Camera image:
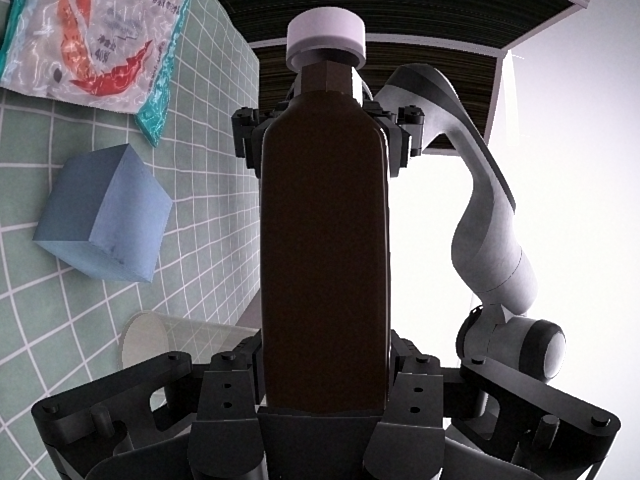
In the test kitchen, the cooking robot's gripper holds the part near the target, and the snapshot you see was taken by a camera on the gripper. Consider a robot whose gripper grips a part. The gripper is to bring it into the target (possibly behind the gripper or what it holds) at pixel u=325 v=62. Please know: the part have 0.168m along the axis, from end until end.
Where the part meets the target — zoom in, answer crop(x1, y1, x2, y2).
crop(240, 0, 580, 340)
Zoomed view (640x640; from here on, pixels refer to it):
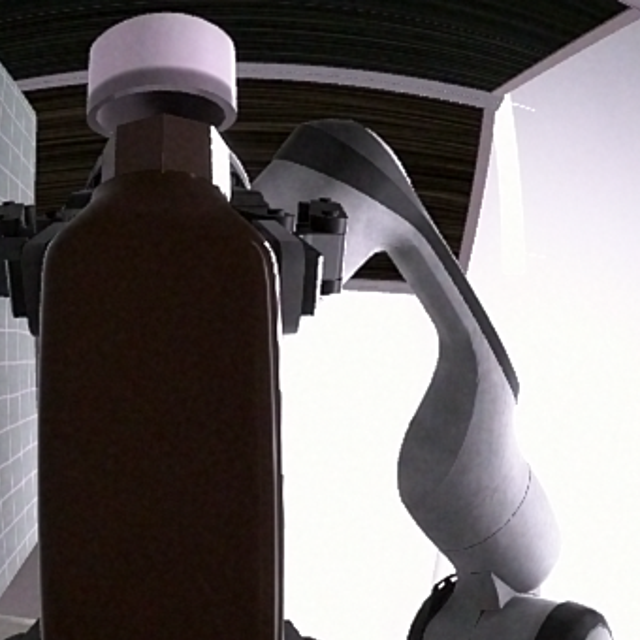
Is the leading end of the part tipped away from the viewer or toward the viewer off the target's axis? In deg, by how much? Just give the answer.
away, 13 deg
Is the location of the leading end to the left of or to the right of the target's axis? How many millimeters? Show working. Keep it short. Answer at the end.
Leading end at [165, 148], target at [161, 117]
Gap along the axis ≈ 8.8 mm
Pushed straight in, it lands at [164, 117]
Its miss has a component of 3.5 px to the right
Scale that way ≈ 4.04 px/mm
Offset = 3.5 / 4.04 = 0.9 mm
Answer: right, 0.9 mm
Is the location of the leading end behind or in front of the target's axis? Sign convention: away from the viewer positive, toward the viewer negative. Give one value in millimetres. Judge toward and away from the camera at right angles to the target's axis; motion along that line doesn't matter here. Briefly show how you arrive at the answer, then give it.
Leading end at [165, 148], target at [161, 117]
Gap along the axis ≈ 8.8 mm
Pushed straight in, it lands at [164, 117]
Its miss has a component of 0.7 px away from the viewer
Scale that way ≈ 1.51 px/mm
Offset = 0.7 / 1.51 = 0.5 mm
Answer: +0.5
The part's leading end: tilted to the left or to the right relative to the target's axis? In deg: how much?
right, 1 deg
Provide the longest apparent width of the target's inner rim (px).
129 px
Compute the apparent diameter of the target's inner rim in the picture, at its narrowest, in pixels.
48 px
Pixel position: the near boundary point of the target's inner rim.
[160, 89]
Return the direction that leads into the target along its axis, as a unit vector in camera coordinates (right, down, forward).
[-0.01, -0.98, -0.21]
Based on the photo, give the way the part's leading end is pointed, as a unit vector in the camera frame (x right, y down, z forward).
[0.01, -1.00, 0.02]
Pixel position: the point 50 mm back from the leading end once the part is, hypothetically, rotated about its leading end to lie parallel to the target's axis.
[167, 346]
